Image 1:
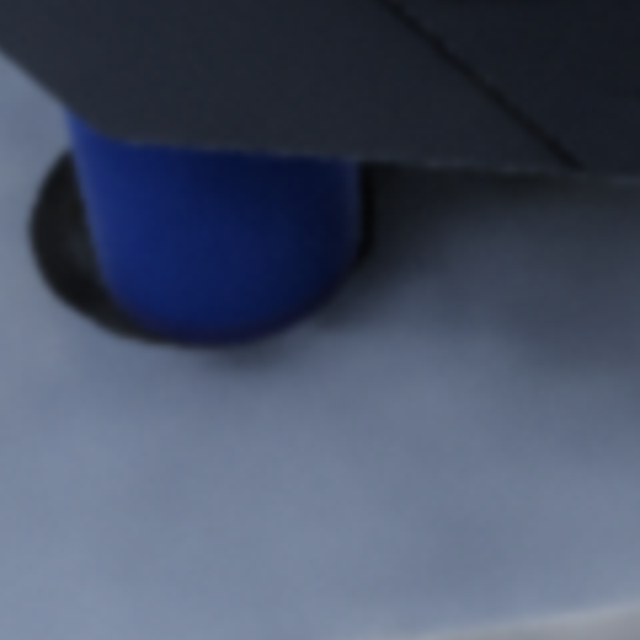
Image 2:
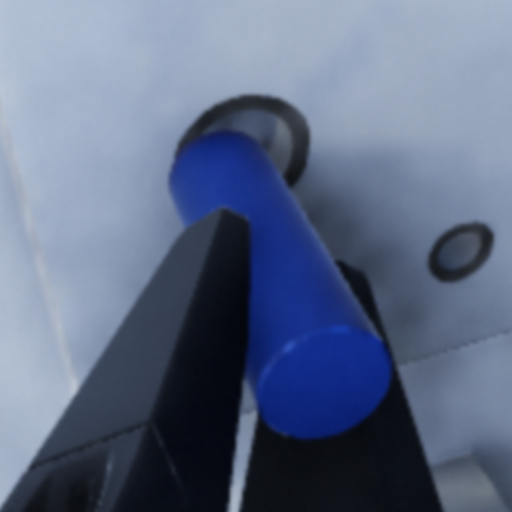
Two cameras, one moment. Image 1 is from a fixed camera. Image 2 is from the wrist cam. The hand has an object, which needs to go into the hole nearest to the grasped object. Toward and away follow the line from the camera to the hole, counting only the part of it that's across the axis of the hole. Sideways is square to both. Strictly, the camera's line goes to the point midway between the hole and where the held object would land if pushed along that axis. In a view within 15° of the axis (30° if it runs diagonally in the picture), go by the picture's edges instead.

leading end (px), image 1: (228, 245)
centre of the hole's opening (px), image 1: (201, 216)
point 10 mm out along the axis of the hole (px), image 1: (195, 95)
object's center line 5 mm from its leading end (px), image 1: (220, 190)
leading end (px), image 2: (219, 176)
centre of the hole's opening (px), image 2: (242, 159)
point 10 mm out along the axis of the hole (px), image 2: (263, 194)
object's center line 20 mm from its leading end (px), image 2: (254, 246)
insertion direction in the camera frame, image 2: [-0.28, -0.54, 0.79]
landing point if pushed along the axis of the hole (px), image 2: (216, 171)
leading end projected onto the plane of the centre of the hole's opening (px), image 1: (228, 260)
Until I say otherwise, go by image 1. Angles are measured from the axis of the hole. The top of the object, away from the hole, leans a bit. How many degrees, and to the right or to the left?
4° to the left
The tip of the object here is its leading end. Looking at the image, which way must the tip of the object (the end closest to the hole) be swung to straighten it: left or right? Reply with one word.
left
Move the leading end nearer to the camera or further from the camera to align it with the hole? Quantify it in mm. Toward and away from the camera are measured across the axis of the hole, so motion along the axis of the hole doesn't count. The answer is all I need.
4 mm further
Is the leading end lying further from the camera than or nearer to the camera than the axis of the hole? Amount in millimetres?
4 mm nearer
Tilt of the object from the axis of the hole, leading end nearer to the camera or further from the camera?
further
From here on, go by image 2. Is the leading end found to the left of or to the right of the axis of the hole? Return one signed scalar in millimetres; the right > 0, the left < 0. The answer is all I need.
-4
